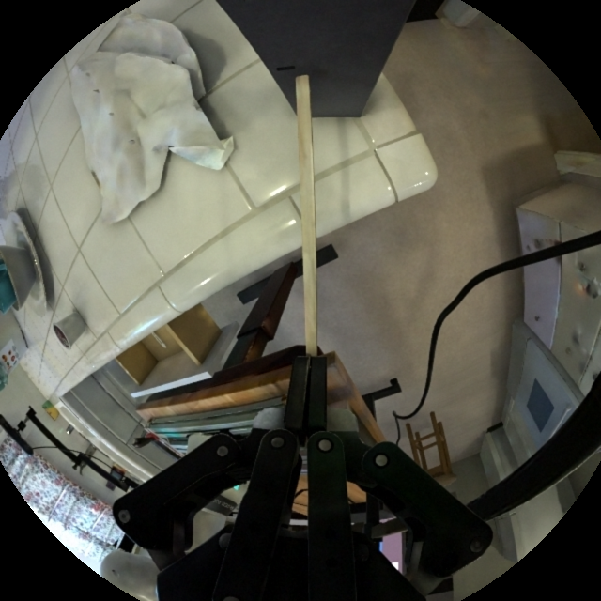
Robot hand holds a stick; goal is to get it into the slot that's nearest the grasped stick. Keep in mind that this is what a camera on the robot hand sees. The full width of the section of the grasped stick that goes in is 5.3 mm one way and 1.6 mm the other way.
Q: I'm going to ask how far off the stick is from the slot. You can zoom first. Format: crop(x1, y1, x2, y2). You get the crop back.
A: crop(250, 40, 350, 140)
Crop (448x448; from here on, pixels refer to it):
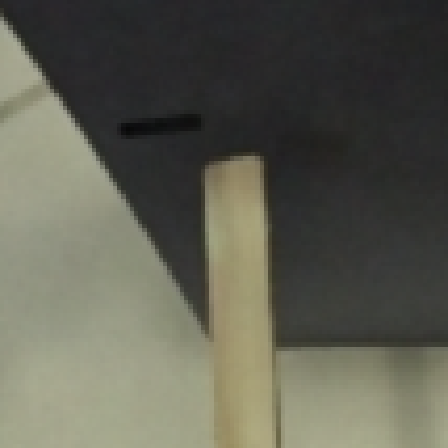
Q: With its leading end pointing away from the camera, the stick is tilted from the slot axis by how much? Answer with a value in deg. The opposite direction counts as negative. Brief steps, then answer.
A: If it were straight, the stick would be seen about 64° from end-on
It's seen about 60° from end-on
Its tail end leans 64 - 60 = 4° toward the camera, so its leading end points away from the camera
=> 4
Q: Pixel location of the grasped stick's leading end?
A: (234, 162)
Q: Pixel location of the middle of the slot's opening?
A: (161, 126)
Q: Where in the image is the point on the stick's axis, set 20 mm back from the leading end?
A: (244, 361)
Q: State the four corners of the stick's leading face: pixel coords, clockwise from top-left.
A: (202, 164), (261, 153), (266, 160), (207, 171)
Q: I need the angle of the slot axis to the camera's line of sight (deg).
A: 62°
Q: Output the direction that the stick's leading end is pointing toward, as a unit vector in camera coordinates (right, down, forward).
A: [-0.04, -0.91, -0.42]
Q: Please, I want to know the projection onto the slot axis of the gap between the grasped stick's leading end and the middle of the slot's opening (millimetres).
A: 3.8 mm
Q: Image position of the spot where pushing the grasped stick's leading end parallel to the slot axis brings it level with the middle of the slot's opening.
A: (232, 126)
